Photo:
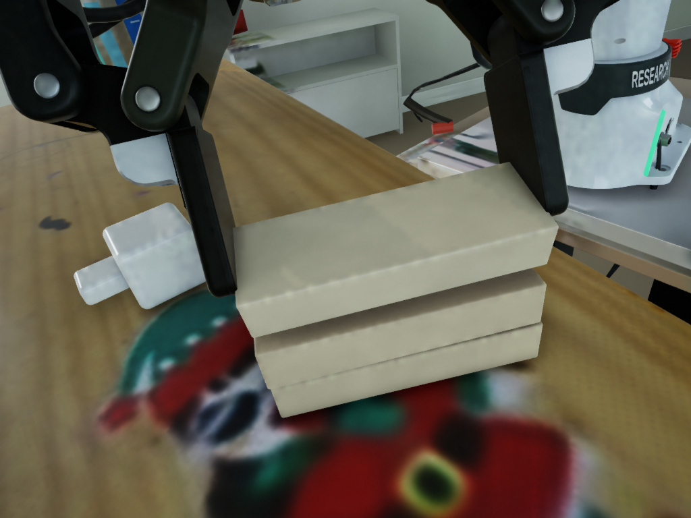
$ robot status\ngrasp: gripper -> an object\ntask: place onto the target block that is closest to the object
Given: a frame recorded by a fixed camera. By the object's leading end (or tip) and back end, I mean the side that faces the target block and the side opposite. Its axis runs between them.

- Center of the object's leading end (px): (388, 263)
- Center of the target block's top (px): (391, 288)
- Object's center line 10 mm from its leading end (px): (386, 238)
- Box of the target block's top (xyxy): [248, 231, 549, 357]
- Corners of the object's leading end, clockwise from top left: (243, 262), (505, 199), (547, 265), (252, 339)
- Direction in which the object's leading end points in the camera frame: [0.12, 0.63, 0.76]
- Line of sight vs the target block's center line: 48°
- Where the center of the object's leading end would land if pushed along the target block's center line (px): (390, 282)
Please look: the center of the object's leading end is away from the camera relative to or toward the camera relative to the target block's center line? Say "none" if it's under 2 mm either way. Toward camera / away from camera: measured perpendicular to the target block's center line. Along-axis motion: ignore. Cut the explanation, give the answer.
Away
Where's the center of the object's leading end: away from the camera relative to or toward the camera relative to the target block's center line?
Away
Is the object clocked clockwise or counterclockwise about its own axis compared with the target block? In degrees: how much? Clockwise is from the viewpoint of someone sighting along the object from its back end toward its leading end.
0°
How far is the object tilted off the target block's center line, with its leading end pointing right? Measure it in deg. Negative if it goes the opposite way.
-1
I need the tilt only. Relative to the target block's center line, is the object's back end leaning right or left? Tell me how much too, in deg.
Right, 1°
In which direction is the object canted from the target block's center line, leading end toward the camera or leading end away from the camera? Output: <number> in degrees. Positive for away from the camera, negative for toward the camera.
12
